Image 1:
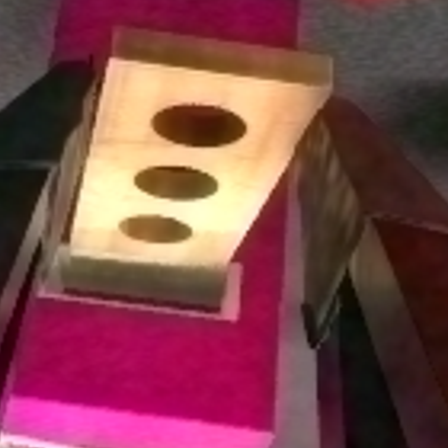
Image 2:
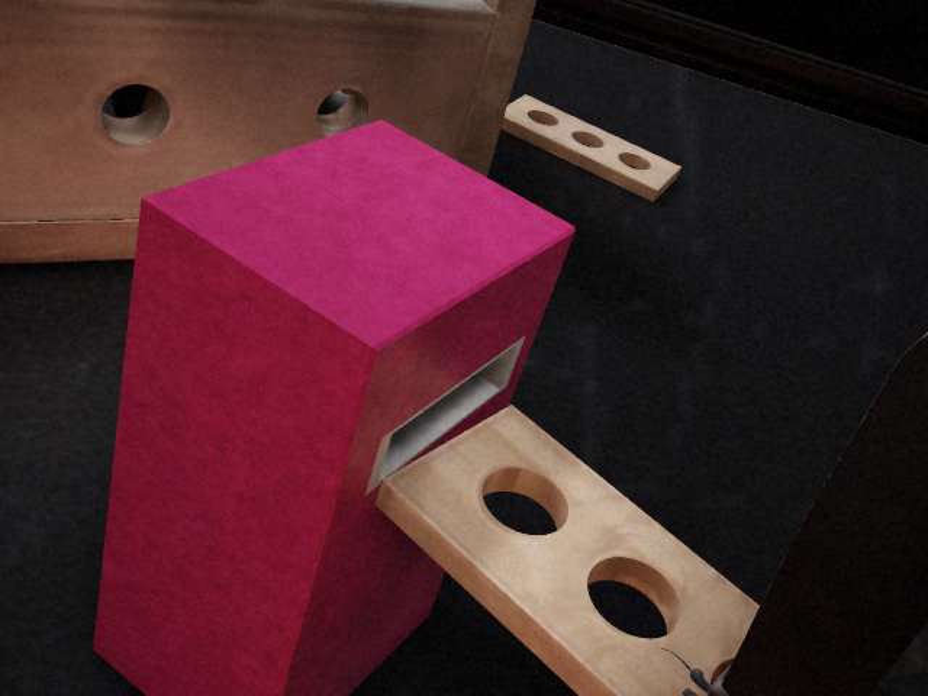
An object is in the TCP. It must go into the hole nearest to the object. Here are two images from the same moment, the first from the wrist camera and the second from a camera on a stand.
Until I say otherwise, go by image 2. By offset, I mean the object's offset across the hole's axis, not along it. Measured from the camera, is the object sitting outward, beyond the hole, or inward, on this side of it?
Outward
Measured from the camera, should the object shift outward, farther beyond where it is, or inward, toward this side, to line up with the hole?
Inward
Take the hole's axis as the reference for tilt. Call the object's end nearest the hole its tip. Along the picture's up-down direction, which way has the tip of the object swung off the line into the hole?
Upward
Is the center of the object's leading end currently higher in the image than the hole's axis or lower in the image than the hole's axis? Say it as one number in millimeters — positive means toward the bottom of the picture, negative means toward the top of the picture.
+5.4
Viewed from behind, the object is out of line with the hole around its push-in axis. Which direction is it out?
Counterclockwise
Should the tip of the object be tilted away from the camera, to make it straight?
No
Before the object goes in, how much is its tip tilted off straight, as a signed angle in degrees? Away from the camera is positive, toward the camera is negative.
+5.1°
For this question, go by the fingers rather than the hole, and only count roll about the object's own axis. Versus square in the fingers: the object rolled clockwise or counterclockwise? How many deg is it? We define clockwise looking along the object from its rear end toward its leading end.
Counterclockwise, 1.3 degrees
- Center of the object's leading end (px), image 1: (147,245)
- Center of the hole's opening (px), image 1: (136,279)
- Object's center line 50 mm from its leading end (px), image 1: (195,123)
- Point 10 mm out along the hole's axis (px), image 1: (135,261)
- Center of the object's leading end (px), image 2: (445,451)
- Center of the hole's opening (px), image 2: (451,409)
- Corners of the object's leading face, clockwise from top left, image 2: (380,478), (511,404), (502,427), (372,503)
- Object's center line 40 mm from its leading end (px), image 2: (662,638)
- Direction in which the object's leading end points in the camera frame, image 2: [-0.71, -0.57, 0.41]
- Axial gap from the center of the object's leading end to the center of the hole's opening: 1.9 mm
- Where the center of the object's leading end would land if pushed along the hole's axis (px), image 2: (435,444)
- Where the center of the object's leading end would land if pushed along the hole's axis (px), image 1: (148,248)
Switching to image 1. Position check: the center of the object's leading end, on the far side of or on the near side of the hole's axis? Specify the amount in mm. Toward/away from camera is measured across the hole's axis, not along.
Far side, 5.7 mm
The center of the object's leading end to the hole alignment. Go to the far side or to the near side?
Near side
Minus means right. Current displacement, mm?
-2.3 mm
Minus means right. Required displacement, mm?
2.3 mm
